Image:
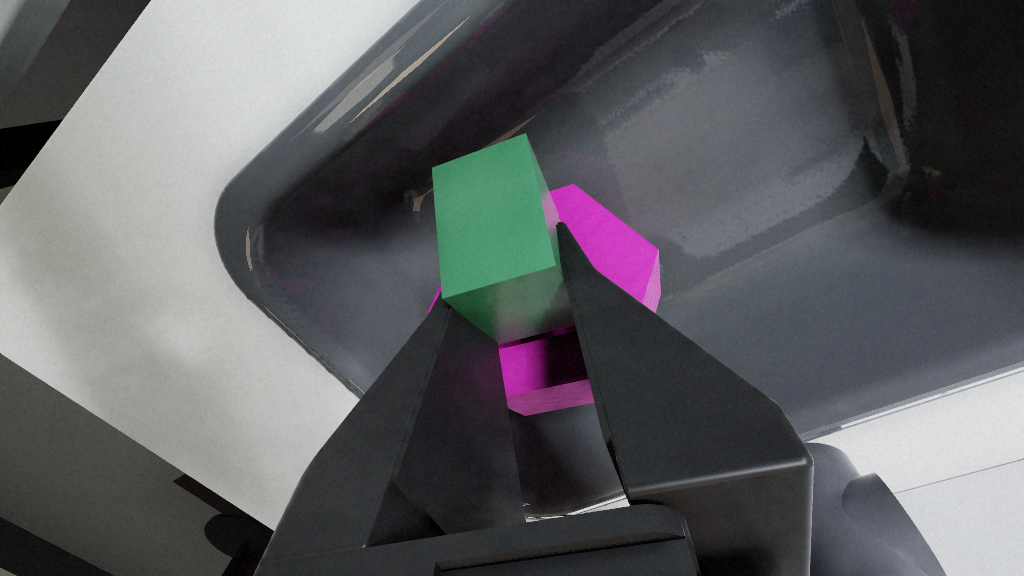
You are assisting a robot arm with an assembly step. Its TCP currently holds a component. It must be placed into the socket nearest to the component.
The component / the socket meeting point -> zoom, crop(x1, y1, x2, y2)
crop(410, 130, 690, 410)
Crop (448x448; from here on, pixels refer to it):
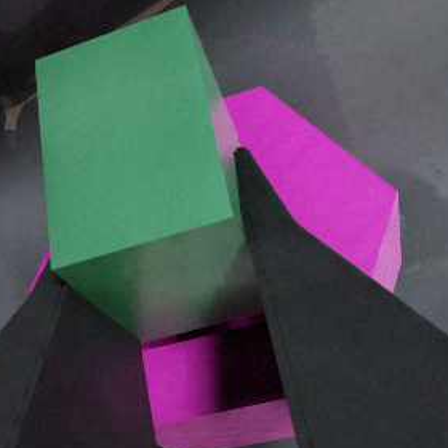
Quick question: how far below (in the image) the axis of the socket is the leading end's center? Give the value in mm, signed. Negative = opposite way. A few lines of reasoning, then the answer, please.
Leading end at (191, 233), socket at (199, 243)
Gap along the axis ≈ 8.0 mm
Pushed straight in, it lands at (202, 250)
Its miss has a component of 7.2 px down in the image
Scale that way ≈ 4.45 px/mm
Offset = 7.2 / 4.45 = 1.6 mm
Answer: 1.6
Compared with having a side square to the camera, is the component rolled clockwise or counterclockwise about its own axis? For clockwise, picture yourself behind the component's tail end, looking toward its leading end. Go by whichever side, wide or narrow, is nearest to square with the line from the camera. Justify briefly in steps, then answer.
Across its leading end, its midline runs from (128, 251) to (257, 214)
Square to the camera, that would run from (135, 270) to (248, 195)
So it's rolled about 20° clockwise
Answer: Clockwise
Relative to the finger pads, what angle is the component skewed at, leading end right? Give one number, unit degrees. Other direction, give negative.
0
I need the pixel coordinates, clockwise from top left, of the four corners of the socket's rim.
(128, 182), (245, 146), (284, 317), (149, 349)
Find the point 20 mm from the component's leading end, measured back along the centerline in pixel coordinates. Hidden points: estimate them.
(157, 182)
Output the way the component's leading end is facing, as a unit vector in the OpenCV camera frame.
[0.32, 0.40, 0.86]
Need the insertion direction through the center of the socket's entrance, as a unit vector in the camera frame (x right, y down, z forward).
[0.32, 0.40, 0.86]
